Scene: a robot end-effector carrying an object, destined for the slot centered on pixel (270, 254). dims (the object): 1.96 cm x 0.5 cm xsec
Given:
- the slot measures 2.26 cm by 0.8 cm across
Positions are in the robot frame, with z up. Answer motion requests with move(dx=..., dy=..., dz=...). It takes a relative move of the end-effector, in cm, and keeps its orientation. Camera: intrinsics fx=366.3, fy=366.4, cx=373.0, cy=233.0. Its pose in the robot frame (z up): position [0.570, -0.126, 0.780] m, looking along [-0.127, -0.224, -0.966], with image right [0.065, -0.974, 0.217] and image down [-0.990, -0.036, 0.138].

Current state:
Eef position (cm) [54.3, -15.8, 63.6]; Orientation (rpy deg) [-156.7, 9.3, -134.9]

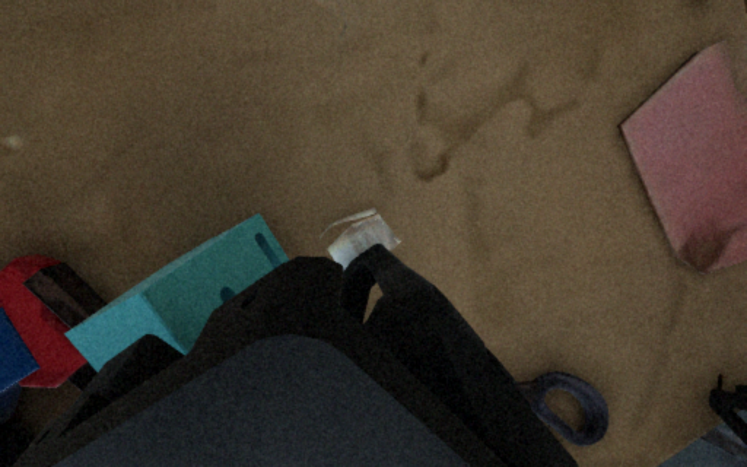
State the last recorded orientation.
[-156.7, 9.3, -134.9]

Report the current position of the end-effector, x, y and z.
[54.3, -15.8, 63.6]
